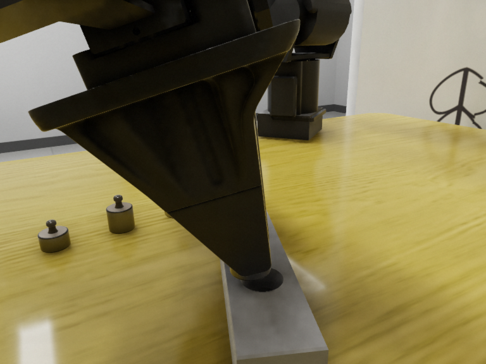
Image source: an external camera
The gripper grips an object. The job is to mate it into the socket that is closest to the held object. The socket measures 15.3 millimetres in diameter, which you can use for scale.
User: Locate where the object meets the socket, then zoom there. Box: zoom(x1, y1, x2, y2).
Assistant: zoom(200, 220, 310, 330)
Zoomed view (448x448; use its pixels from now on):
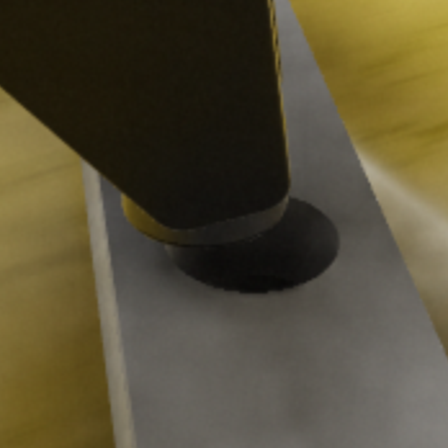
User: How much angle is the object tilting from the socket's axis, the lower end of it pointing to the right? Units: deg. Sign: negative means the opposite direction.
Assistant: 1
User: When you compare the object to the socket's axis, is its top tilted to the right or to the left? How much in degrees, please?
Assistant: 1° left
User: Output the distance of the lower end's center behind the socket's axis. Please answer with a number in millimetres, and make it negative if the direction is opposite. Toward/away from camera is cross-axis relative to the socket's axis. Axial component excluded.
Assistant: 1
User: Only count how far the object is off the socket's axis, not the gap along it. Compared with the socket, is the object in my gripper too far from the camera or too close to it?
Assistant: It's too far from the camera.
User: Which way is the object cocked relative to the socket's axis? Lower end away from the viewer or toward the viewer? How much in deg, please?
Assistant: 1° toward
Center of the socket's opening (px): (252, 239)
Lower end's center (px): (205, 205)
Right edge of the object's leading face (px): (287, 203)
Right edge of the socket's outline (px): (339, 239)
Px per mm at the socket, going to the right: 11.4
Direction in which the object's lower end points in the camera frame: [0.04, 0.95, 0.32]
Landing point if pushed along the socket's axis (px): (205, 229)
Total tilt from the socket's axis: 2°
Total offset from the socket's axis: 4 mm
